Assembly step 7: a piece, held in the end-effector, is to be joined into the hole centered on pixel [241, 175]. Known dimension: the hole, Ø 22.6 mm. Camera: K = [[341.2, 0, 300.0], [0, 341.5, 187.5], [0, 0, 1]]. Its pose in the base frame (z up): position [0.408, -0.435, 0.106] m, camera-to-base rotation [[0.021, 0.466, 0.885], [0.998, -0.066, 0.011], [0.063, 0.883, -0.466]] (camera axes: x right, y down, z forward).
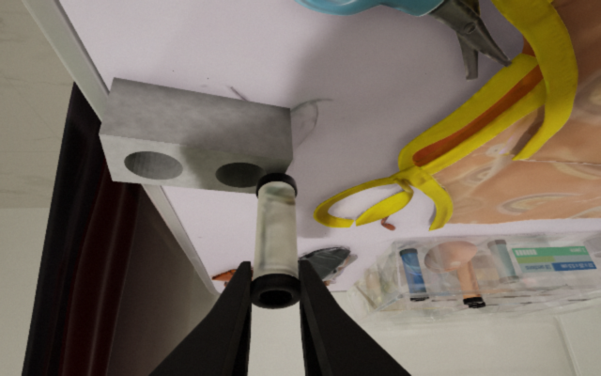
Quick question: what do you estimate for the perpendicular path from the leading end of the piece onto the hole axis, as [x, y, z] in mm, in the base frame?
[-4.9, -15.3, 0.0]

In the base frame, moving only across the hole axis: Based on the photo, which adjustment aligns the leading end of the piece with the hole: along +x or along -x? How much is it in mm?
-x, 5 mm

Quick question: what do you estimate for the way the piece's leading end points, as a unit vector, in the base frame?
[0.27, -0.01, -0.96]

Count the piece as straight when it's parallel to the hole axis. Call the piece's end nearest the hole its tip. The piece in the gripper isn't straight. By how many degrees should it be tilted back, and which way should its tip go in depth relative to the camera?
15°, tip toward the camera

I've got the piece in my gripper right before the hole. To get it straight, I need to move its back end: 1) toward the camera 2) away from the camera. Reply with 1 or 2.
2

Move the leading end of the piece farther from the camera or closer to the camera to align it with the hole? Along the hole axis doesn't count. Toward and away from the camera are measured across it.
closer

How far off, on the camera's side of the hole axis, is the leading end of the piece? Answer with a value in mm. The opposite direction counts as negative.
-3

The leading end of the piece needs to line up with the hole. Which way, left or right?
left

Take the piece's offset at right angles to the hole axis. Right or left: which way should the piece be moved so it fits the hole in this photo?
left

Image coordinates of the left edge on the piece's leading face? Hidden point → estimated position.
[255, 186]

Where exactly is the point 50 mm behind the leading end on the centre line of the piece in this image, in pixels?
[279, 288]

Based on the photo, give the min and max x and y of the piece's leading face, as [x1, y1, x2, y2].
[256, 171, 296, 199]

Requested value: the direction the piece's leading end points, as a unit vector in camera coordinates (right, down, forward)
[-0.07, -0.73, 0.68]

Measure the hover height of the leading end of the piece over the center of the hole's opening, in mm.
4 mm

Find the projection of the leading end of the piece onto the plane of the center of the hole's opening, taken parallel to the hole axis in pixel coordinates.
[276, 178]

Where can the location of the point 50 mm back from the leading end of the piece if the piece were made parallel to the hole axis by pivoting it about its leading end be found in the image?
[280, 300]

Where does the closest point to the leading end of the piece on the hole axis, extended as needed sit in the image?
[241, 183]
